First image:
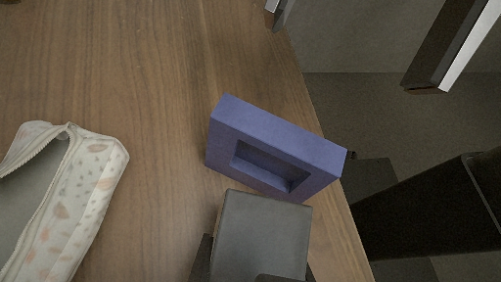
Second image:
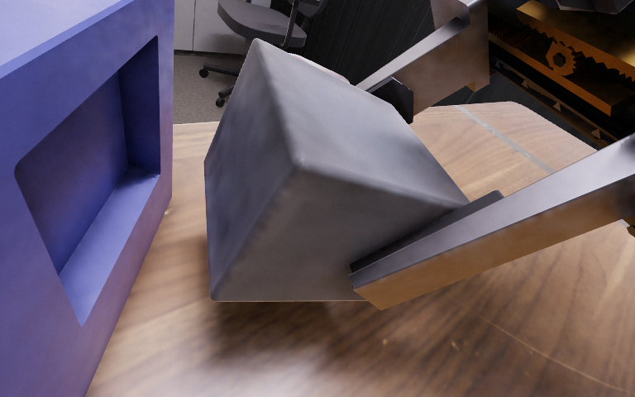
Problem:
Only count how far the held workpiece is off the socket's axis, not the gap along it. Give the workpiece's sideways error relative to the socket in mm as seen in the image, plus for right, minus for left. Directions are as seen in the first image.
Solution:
+6 mm
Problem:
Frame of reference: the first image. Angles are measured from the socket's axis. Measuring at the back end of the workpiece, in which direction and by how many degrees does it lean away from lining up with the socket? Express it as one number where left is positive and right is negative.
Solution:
-12°
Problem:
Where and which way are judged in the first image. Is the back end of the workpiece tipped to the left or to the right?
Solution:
right
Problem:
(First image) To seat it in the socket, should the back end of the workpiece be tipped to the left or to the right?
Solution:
left
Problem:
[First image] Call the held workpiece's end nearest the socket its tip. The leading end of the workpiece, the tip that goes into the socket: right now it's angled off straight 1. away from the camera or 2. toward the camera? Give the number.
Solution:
2
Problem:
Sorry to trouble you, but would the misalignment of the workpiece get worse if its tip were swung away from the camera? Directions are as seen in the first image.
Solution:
No
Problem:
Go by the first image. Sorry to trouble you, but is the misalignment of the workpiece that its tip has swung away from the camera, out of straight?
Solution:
No
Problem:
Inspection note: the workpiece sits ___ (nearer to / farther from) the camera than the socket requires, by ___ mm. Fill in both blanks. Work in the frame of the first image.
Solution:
Nearer to, 6 mm
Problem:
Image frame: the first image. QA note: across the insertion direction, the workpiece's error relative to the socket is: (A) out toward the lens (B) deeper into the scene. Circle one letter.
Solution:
A
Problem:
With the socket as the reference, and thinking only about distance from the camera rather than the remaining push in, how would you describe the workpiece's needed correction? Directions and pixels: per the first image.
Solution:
Further from the camera
